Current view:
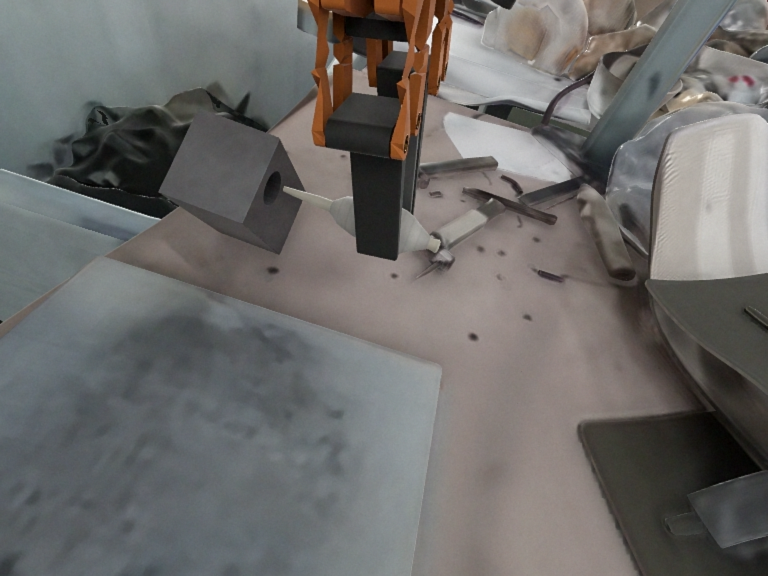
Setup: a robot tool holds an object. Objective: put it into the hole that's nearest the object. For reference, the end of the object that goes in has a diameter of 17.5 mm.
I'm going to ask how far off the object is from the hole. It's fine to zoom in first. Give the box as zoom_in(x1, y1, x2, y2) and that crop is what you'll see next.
zoom_in(260, 130, 400, 270)
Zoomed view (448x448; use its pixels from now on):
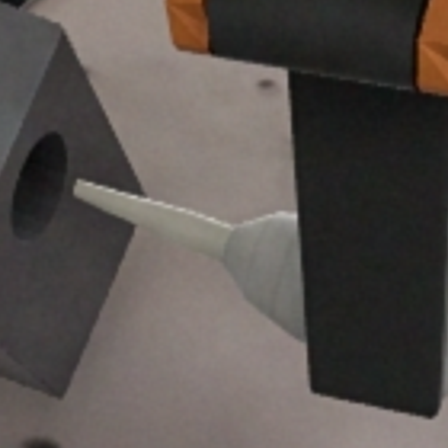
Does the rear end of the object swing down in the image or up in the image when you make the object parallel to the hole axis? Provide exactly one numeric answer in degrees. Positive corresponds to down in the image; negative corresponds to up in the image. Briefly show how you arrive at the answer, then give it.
Leading end at (77, 188)
30 mm back along its center line: (240, 249)
If it were straight, that would be at (241, 249)
The difference has a component of 0.6 px down in the image
At about 5.96 px/mm, that's 0.6 / 5.96 = 0.1 mm
Its rear end leans asin(0.1 / 30) = 0° that way
Answer: 0
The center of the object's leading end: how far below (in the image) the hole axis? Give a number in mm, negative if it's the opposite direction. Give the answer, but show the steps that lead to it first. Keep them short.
Leading end at (77, 188), hole at (39, 189)
Gap along the axis ≈ 6.8 mm
Pushed straight in, it lands at (39, 174)
Its miss has a component of 14.0 px up in the image
Scale that way ≈ 5.9 px/mm
Offset = 14.0 / 5.9 = 2.4 mm
Answer: -2.4
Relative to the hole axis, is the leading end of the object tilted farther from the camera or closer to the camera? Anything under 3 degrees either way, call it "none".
none
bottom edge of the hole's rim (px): (22, 245)
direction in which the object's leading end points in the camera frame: [-0.93, -0.35, 0.02]
